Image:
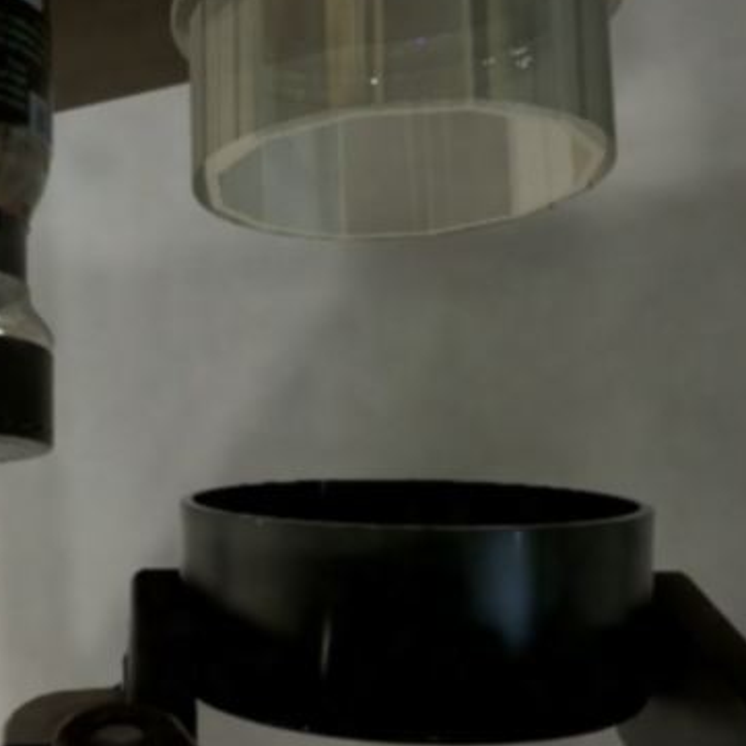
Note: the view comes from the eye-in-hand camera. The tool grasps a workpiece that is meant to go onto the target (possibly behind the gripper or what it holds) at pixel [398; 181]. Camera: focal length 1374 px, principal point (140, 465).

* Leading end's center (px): (409, 499)
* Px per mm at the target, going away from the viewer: 2.7

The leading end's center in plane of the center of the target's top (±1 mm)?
No
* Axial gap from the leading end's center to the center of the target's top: 39 mm
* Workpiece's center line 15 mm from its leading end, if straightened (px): (414, 627)
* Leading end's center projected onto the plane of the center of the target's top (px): (396, 176)

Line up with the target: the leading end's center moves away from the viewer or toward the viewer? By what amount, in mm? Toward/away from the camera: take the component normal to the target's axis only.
2 mm away

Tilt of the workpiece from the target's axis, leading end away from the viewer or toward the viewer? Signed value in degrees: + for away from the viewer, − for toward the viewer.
-12

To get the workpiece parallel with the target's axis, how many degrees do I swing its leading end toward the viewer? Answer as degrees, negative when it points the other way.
-12
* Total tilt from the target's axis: 12 deg
